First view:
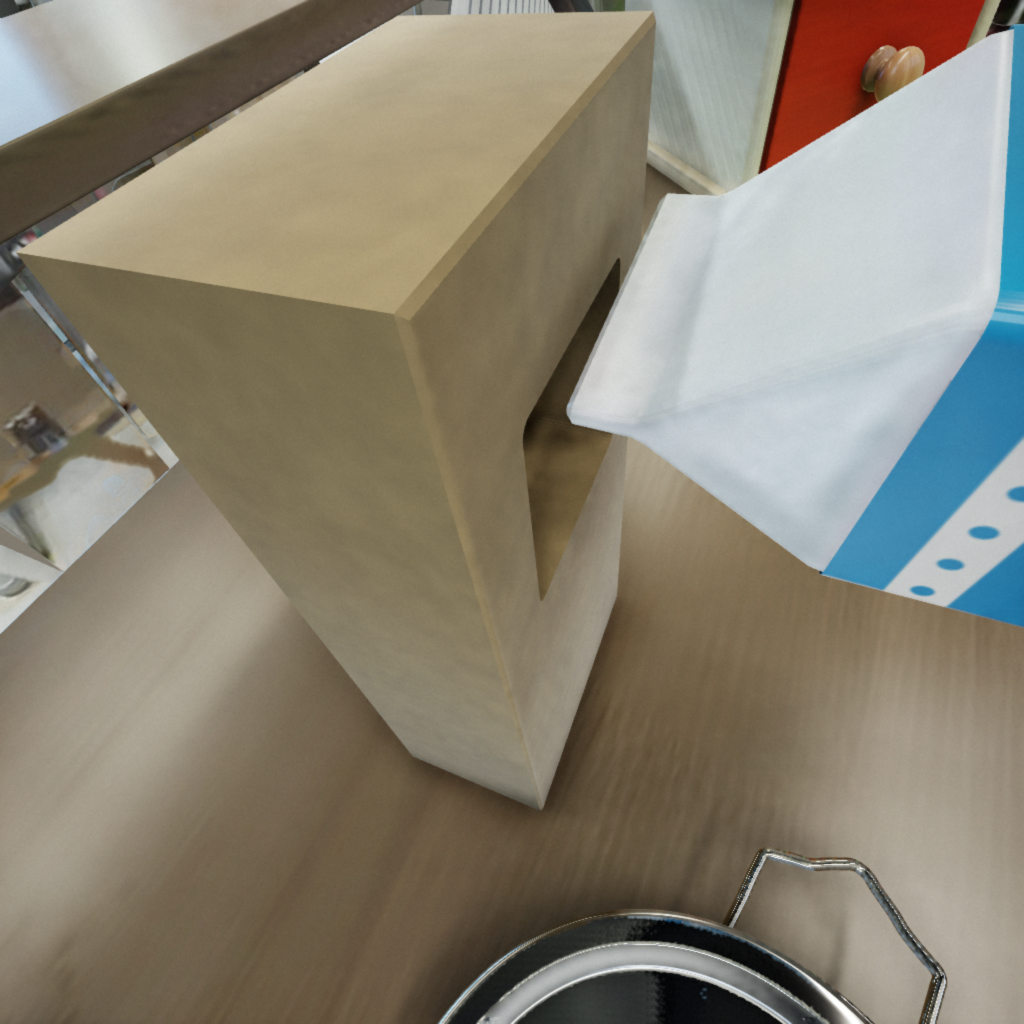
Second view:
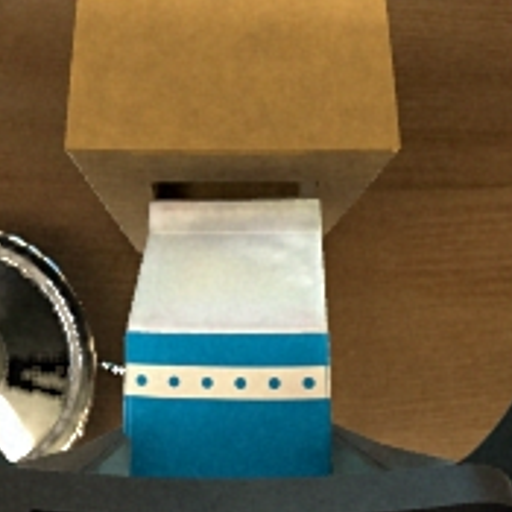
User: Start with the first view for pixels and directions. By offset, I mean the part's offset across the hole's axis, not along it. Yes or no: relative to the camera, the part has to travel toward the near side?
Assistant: No

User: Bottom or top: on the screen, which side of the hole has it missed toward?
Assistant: top
